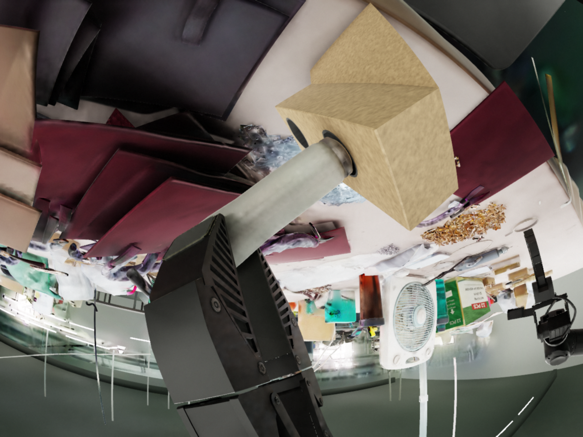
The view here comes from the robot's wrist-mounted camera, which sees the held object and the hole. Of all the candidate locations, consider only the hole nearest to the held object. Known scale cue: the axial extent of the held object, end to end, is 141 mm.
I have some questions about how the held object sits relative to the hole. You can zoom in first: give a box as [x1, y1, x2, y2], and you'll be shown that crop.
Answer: [160, 60, 390, 290]
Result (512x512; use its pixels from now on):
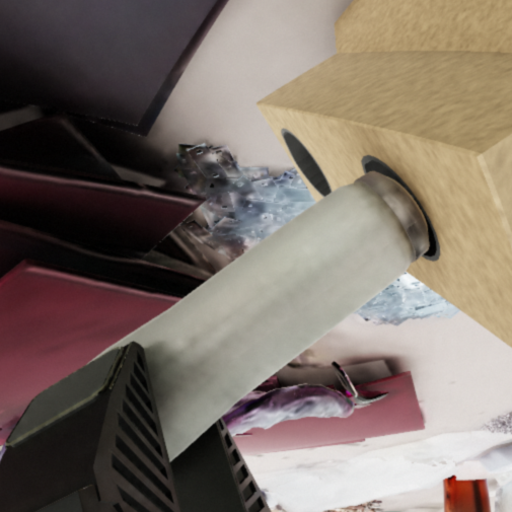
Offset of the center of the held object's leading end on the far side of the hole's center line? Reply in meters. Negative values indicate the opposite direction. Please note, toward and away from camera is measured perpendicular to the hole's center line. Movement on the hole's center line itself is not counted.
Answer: -0.0089
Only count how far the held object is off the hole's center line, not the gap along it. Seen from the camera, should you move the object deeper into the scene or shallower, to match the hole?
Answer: Deeper
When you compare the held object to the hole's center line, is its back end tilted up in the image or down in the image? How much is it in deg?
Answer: down, 1 degree
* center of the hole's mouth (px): [399, 208]
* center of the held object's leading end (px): [405, 206]
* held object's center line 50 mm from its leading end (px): [233, 332]
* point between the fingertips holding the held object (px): [132, 403]
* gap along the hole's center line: 0.0010 m
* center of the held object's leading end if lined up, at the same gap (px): [396, 211]
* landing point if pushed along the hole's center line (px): [409, 203]
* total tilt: 1 degree
